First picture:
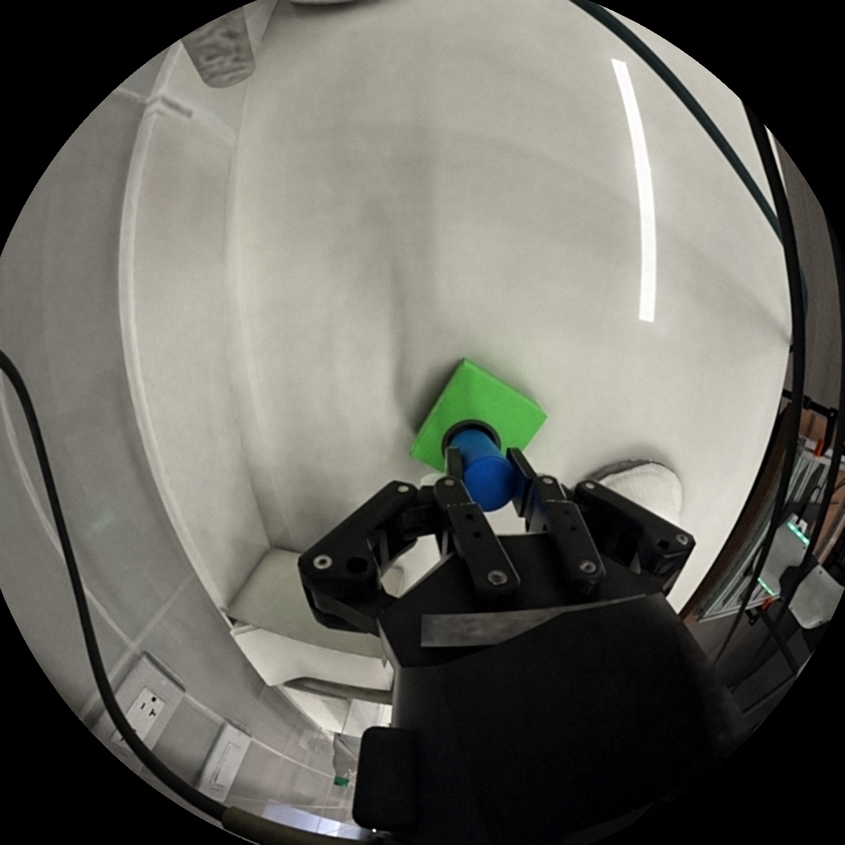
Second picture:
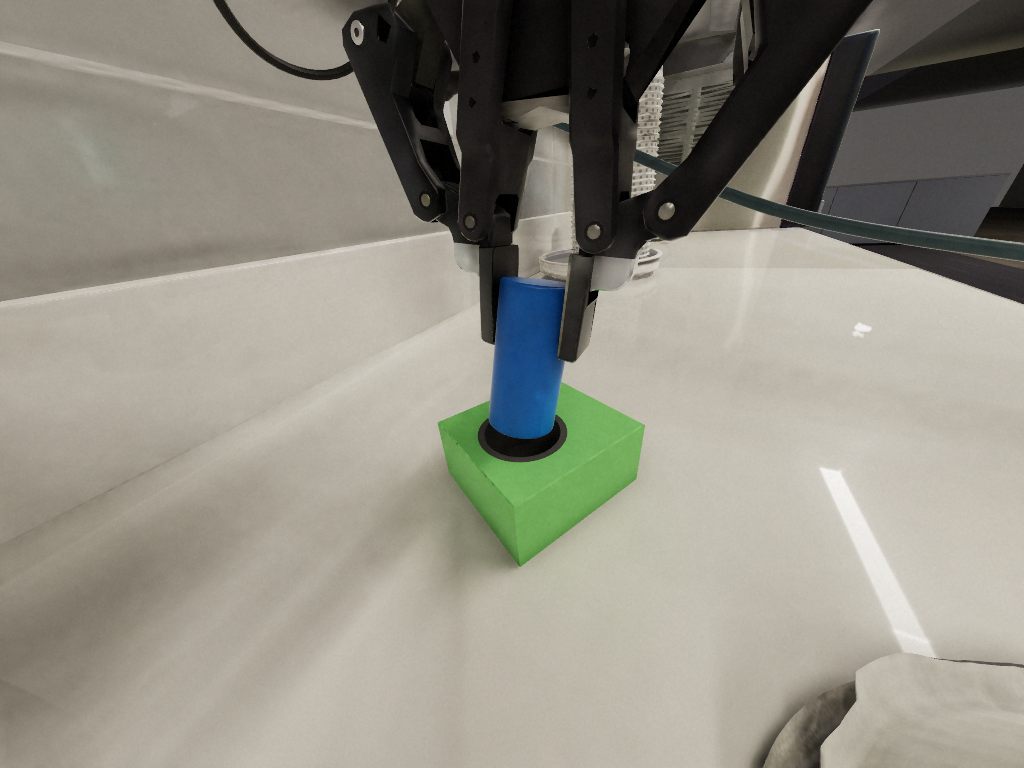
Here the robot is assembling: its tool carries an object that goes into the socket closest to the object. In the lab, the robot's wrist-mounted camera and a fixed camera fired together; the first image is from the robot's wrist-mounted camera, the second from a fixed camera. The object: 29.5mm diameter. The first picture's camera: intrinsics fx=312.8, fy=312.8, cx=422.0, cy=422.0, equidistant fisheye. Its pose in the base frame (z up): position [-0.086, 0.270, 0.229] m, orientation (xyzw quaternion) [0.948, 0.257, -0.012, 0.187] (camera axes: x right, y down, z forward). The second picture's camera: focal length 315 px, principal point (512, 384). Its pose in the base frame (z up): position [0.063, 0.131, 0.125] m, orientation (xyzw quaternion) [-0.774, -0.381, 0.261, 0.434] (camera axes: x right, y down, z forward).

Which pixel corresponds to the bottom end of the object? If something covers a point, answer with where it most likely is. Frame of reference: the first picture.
(470, 450)

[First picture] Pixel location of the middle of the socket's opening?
(471, 447)

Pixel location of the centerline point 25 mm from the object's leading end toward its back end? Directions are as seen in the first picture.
(477, 462)

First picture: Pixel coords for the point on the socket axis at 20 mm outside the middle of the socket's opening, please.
(471, 461)

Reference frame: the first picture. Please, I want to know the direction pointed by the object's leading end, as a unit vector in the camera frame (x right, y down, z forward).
[0.00, -0.19, 0.98]

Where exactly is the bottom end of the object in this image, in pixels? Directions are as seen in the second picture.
(520, 421)

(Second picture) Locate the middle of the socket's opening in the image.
(522, 430)

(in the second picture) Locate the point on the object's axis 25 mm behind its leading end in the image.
(527, 370)

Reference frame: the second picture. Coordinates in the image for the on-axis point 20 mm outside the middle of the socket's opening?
(519, 393)

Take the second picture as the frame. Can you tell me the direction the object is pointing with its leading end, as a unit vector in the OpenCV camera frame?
[-0.10, 0.91, 0.40]

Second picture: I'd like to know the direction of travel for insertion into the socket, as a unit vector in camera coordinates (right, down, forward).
[0.07, 0.87, 0.49]

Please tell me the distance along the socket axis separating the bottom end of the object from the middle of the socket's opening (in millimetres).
5.2

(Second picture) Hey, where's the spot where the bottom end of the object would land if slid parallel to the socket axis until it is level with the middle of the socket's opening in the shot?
(521, 430)

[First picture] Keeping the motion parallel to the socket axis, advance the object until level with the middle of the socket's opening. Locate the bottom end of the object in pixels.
(470, 447)

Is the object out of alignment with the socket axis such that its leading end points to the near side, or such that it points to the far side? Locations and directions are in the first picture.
far side

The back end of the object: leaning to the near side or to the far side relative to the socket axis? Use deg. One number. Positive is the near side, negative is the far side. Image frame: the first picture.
9

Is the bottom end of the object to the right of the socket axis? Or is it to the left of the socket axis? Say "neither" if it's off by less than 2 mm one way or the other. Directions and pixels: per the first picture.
neither

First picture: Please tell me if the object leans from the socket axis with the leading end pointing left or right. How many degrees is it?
8 deg left

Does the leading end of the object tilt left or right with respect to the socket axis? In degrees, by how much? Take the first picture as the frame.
8 deg left

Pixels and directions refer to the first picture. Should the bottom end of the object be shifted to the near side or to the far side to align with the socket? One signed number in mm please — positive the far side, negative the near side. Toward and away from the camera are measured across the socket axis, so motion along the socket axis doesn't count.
0.0
